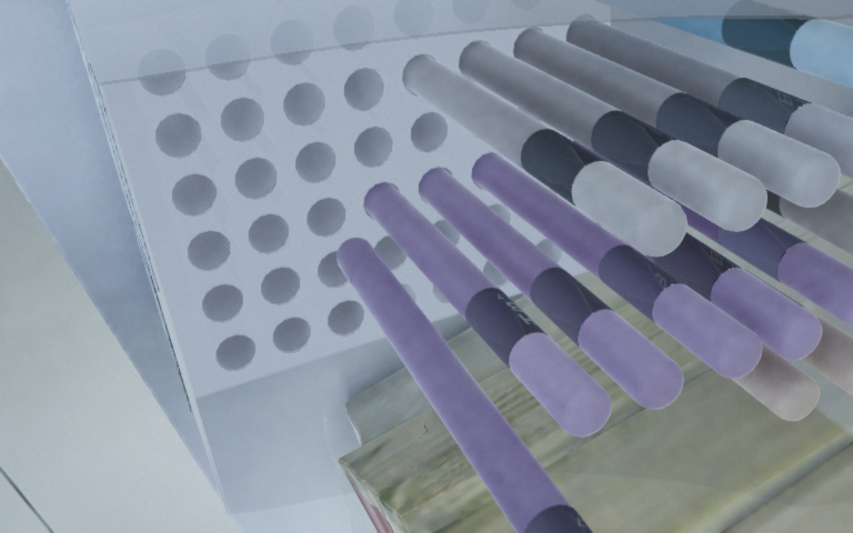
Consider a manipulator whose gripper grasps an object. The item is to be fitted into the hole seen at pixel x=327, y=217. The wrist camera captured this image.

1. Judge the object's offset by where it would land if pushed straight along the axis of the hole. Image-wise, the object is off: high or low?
Low
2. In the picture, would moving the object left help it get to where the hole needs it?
Yes
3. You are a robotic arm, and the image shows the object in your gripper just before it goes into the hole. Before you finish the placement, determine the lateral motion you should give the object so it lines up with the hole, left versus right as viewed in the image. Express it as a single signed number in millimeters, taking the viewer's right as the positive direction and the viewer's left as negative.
-3.2 mm
